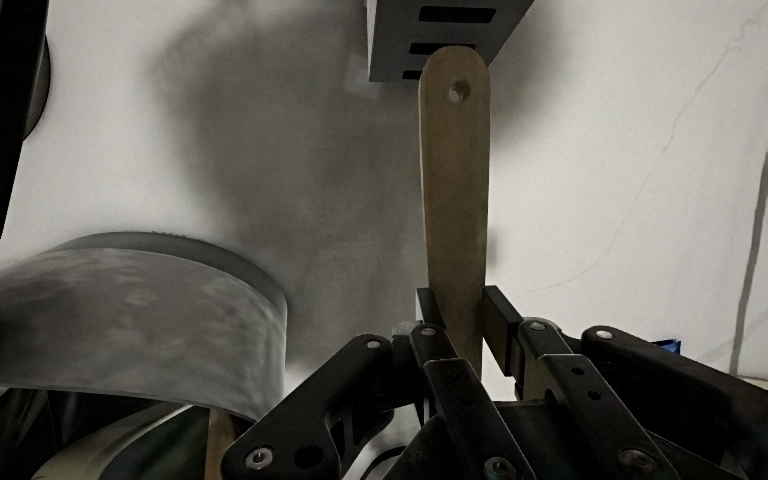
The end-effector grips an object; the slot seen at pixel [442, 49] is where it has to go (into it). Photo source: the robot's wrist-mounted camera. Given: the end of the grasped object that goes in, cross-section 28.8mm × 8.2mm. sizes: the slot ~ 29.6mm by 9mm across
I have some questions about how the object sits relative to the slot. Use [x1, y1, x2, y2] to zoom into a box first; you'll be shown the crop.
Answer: [290, 0, 680, 390]
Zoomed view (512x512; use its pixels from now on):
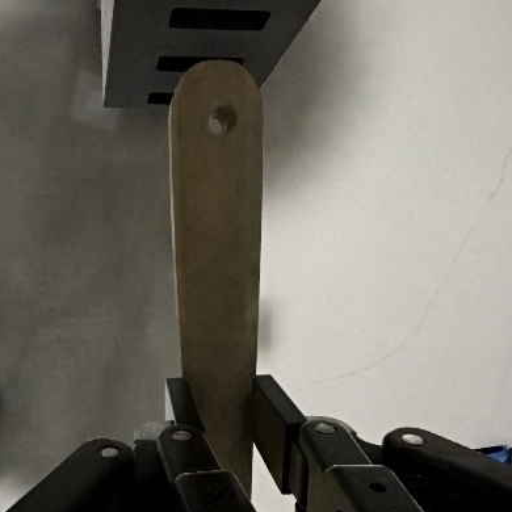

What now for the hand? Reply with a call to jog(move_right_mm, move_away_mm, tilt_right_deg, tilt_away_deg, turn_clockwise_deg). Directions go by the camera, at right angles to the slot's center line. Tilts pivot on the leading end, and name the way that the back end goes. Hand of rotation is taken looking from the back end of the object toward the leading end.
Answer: jog(-4.8, 16.0, 2, -11, 4)
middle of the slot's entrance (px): [200, 64]
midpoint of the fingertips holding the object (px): [216, 402]
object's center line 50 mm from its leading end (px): [216, 226]
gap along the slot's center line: 9.5 mm
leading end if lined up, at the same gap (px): [201, 91]
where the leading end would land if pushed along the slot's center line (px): [213, 33]
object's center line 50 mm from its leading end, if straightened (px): [221, 221]
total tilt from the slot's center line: 11°
